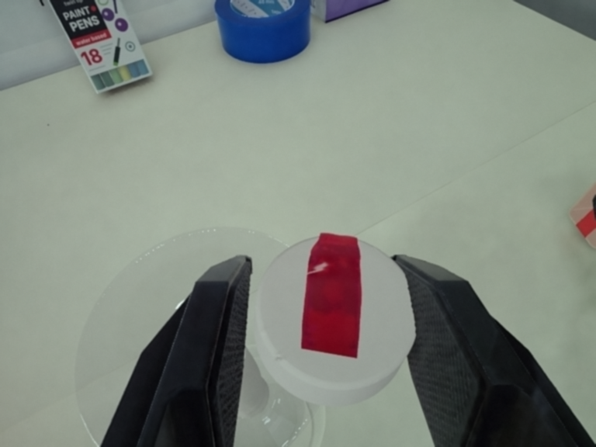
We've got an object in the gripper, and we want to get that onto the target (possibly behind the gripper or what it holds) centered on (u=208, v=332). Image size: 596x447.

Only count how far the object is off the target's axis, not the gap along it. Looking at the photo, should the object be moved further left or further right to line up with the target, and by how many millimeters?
Further left, 31.8 mm
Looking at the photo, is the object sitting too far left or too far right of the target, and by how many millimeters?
Too far right, 31.8 mm
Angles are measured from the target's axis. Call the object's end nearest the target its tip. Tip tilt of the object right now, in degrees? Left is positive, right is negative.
+3°
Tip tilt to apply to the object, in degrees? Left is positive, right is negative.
-3°
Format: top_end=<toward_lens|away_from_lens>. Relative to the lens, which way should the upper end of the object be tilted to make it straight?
top_end=away_from_lens
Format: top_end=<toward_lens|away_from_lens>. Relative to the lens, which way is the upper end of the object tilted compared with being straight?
top_end=toward_lens
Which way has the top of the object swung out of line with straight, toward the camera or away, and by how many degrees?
Toward the camera, 2°
